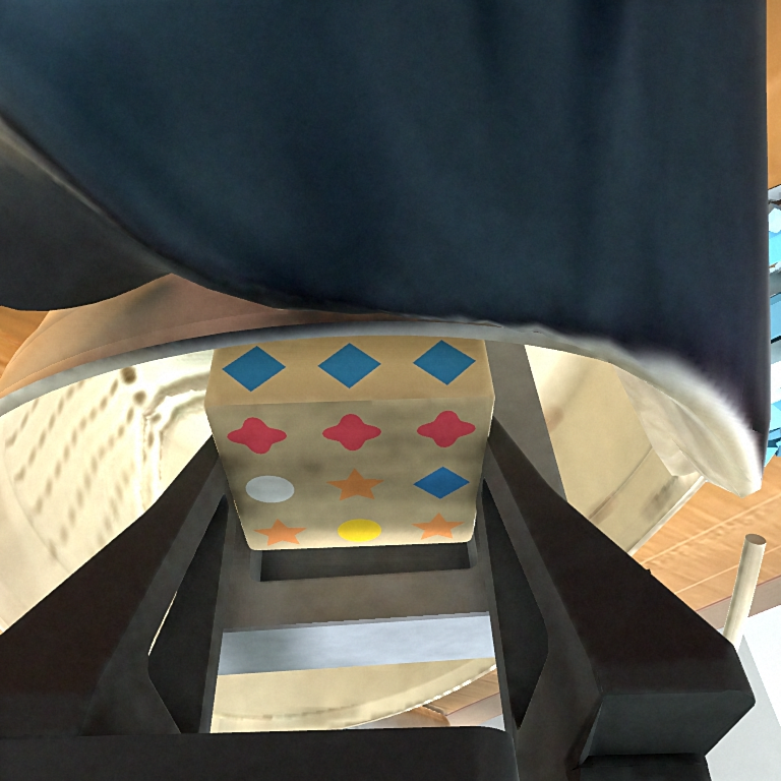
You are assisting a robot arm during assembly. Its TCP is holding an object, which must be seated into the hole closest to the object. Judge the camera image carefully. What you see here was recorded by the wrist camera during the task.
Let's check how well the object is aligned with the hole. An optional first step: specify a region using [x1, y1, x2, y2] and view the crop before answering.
[140, 260, 590, 710]
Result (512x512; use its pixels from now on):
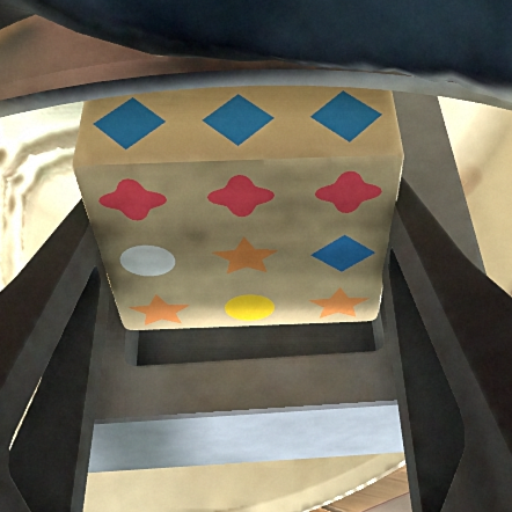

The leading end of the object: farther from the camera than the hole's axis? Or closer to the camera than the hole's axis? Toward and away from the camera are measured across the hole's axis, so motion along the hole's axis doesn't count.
farther

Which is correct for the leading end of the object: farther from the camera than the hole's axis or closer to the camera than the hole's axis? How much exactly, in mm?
farther, 3 mm

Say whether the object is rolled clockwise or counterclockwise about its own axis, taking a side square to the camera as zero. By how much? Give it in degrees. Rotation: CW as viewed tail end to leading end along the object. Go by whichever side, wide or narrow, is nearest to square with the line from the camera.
clockwise, 3°

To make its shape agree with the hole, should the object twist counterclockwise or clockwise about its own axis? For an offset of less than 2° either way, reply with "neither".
neither

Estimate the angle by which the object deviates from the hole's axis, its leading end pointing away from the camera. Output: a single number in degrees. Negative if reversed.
0

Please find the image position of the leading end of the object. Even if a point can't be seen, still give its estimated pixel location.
[250, 226]

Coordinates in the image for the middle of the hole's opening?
[251, 249]

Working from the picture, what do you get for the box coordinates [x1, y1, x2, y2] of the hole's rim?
[122, 154, 386, 367]

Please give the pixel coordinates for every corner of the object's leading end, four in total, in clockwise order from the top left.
[144, 145], [352, 138], [377, 323], [124, 333]

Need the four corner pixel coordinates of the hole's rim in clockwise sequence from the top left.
[139, 165], [354, 154], [386, 350], [122, 367]

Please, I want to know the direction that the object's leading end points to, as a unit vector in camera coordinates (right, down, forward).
[0.01, 0.67, 0.74]

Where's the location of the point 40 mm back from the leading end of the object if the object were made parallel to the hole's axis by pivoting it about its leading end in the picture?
[241, 109]

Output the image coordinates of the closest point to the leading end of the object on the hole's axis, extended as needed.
[250, 236]

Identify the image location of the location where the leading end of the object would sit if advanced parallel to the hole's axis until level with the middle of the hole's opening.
[251, 238]
